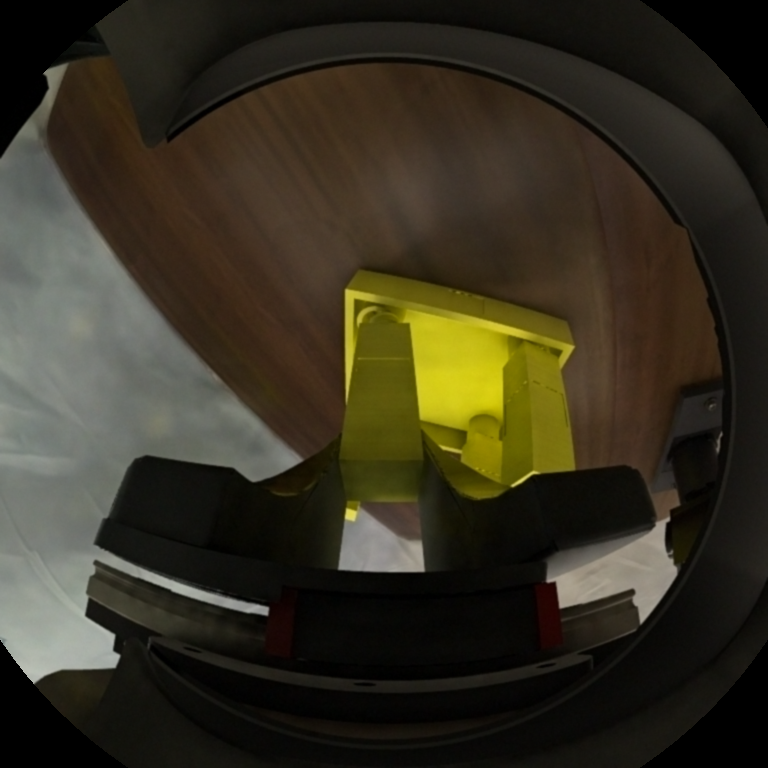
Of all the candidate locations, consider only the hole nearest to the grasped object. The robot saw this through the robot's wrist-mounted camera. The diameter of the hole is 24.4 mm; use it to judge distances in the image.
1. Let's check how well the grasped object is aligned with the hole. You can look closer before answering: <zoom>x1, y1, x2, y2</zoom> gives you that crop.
<zoom>280, 250, 440, 410</zoom>
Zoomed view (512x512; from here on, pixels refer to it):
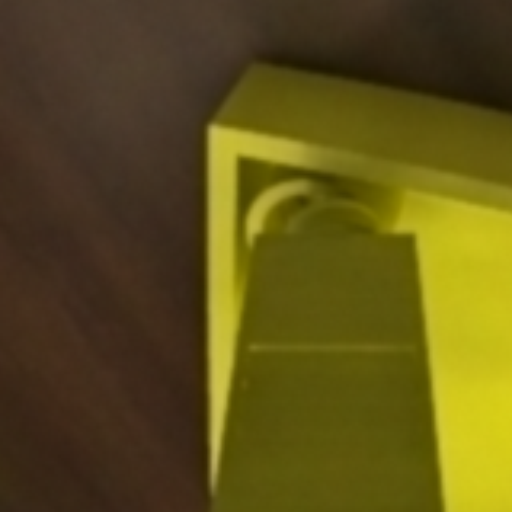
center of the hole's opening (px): (314, 240)
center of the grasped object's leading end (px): (337, 237)
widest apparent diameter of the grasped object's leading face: 97 px
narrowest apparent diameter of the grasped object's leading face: 84 px
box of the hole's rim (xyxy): [261, 194, 369, 284]
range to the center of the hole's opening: 22.7 cm
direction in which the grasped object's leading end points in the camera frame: [0.01, -0.63, 0.77]
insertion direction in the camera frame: [0.25, -0.71, 0.65]
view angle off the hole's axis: 40 degrees
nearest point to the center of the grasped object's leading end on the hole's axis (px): (308, 255)
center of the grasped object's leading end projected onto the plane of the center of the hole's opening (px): (343, 222)
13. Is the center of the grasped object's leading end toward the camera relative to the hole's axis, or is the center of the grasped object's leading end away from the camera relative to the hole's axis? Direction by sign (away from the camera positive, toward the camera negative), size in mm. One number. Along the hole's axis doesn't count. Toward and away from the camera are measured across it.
-7.9
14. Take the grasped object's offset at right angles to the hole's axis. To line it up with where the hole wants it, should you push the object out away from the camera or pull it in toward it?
Push out
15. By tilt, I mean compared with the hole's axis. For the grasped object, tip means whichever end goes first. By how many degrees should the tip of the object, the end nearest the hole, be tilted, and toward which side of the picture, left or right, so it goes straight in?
10° to the right
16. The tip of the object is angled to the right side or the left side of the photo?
It is angled to the left side.
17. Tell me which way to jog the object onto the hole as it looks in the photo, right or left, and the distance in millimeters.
Left, 4.2 millimeters
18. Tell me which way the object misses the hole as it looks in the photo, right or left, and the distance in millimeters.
Right, 4.2 millimeters
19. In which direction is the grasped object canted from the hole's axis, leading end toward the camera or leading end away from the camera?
away
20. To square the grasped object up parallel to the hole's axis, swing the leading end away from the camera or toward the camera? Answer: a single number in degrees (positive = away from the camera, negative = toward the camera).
-12
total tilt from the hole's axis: 16 degrees
